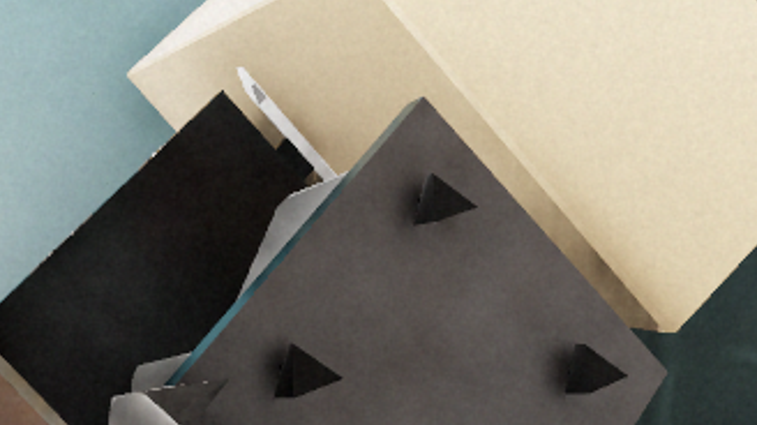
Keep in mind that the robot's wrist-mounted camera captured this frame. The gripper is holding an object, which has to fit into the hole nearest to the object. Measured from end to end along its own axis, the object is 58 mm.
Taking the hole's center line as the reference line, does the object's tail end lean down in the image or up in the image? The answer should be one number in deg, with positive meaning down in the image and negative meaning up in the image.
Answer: 1

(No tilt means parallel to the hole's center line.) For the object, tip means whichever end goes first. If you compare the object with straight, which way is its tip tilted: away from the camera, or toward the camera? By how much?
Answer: Away from the camera, 4 degrees

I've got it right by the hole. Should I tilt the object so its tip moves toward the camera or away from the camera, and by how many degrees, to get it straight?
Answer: Tip toward the camera, 4°

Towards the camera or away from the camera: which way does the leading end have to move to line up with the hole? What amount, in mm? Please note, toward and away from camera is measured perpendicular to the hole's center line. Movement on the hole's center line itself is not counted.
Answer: away, 1.6 mm
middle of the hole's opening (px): [319, 166]
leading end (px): [299, 153]
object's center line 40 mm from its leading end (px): [97, 354]
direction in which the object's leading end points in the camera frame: [0.70, -0.67, 0.25]
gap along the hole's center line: 1.3 mm
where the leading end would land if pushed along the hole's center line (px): [305, 147]
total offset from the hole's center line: 3.7 mm
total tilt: 4°
